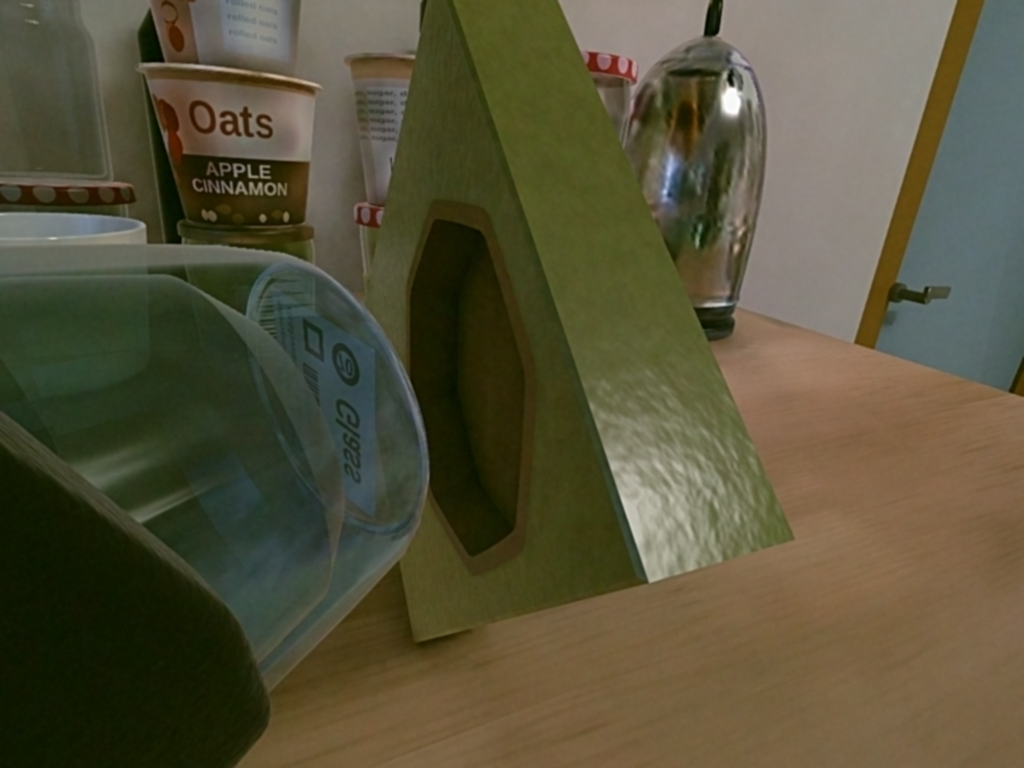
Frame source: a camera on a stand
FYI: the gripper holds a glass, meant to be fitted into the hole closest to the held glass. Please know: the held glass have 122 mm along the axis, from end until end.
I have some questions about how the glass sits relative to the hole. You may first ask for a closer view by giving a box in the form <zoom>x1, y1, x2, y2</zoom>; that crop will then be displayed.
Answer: <zoom>50, 198, 620, 768</zoom>
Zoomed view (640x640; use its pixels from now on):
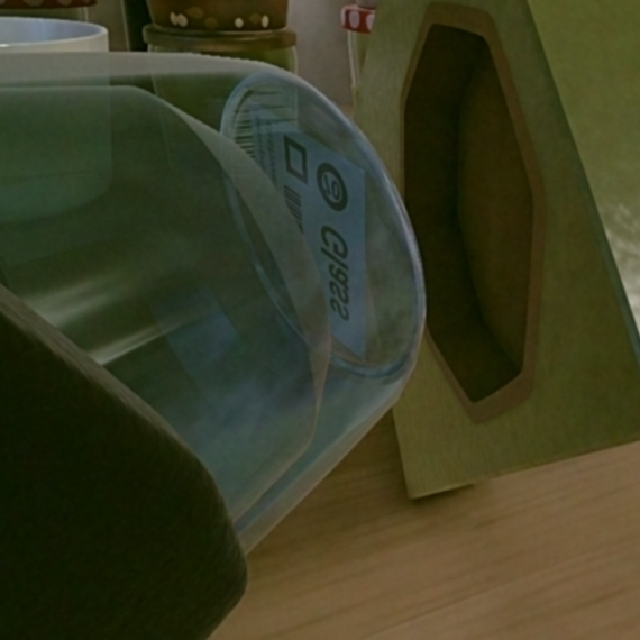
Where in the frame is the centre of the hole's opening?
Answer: (451, 212)
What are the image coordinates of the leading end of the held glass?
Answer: (315, 229)
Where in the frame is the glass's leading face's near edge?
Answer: (406, 198)
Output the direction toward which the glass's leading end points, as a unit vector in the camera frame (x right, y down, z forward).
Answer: [0.63, -0.35, 0.69]
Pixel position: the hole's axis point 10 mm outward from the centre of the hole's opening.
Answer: (388, 219)
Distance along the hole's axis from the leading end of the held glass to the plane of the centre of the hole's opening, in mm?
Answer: 20.6 mm
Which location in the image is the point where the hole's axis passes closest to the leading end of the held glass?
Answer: (316, 226)
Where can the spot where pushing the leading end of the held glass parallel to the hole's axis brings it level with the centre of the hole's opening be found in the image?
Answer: (450, 215)
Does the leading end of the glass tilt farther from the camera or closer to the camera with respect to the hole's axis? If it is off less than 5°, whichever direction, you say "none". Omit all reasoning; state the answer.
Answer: Farther
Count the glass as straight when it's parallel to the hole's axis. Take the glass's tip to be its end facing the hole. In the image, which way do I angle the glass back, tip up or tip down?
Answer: Tip down
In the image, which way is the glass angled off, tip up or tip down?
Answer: Tip up
